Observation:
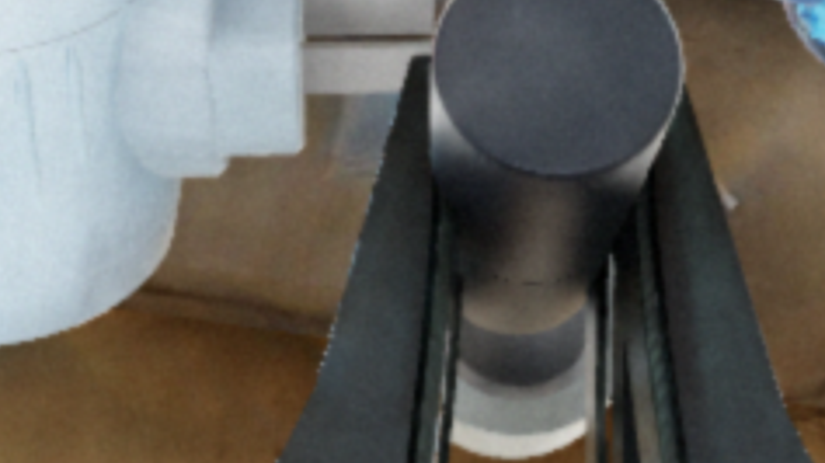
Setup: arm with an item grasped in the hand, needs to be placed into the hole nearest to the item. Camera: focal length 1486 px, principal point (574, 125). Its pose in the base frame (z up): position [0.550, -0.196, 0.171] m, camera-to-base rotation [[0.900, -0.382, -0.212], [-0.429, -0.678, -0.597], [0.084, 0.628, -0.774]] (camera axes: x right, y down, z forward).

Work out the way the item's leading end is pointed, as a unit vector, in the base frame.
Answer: [-0.41, -0.75, -0.52]
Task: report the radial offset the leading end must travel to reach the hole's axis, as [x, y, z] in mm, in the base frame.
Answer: [2.2, -0.6, -0.9]
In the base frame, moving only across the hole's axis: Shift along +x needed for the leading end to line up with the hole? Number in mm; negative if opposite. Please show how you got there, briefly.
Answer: Move right ≈ 2.2 mm, along [0.86, -0.50, 0.03]
Move toward the bottom of the picture ≈ -1.1 mm, along [-0.28, -0.43, 0.86]
x: 2.2 × 0.86 + -1.1 × -0.28 = 2.2 mm
So: +2.2
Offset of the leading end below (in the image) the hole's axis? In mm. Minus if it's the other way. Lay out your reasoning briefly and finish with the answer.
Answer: Leading end at (516, 250), hole at (519, 310)
Gap along the axis ≈ 30.4 mm
Pushed straight in, it lands at (501, 318)
Its miss has a component of 9.1 px toward the bottom of the picture
Scale that way ≈ 8.14 px/mm
Offset = 9.1 / 8.14 = 1.1 mm
So: +1.1
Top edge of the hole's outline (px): (520, 236)
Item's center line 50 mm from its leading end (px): (558, 62)
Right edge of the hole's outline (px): (595, 312)
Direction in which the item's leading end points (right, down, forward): [-0.09, 0.34, 0.94]
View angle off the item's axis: 16°
